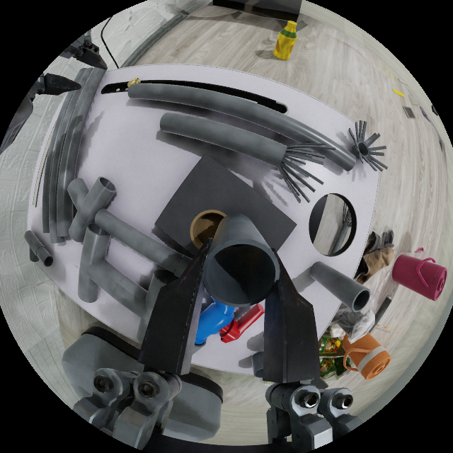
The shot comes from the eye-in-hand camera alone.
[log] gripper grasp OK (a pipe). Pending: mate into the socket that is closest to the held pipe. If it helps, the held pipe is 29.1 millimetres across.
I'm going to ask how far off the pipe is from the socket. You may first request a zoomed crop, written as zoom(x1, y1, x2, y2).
zoom(160, 150, 310, 300)
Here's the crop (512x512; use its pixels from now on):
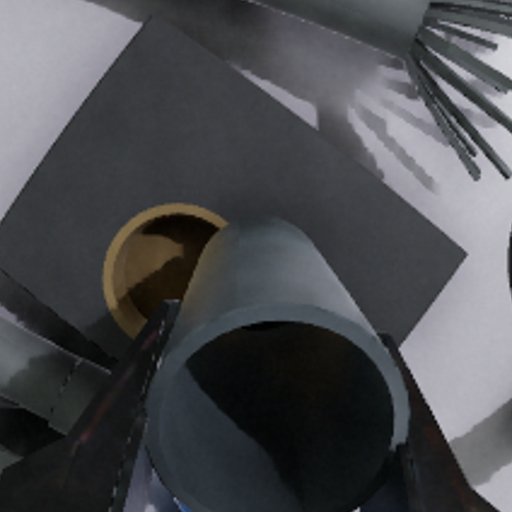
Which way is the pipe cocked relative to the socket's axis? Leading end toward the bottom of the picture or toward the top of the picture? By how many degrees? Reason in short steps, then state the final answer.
Leading end at [259, 278]
50 mm back along its center line: [269, 356]
If it were straight, that would be at [274, 319]
The difference has a component of 38.2 px toward the bottom of the picture
At about 6.77 px/mm, that's 38.2 / 6.77 = 5.6 mm
Its rear end leans asin(5.6 / 50) = 6° that way, so its leading end points toward the top of the picture
Answer: Up, 6°
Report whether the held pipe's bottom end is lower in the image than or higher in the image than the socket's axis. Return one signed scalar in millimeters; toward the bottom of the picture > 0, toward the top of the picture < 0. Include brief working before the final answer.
Leading end at [259, 278], socket at [177, 280]
Gap along the axis ≈ 7.1 mm
Pushed straight in, it lands at [258, 274]
Its miss has a component of 5.8 px toward the top of the picture
Scale that way ≈ 4.08 px/mm
Offset = 5.8 / 4.08 = 1.4 mm
Answer: -1.4
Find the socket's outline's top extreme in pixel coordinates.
[177, 213]
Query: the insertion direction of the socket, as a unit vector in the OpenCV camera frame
[0.01, -0.09, 1.00]
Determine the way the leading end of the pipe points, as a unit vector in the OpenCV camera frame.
[0.03, -0.20, 0.98]
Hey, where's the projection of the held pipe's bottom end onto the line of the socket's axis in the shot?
[174, 284]
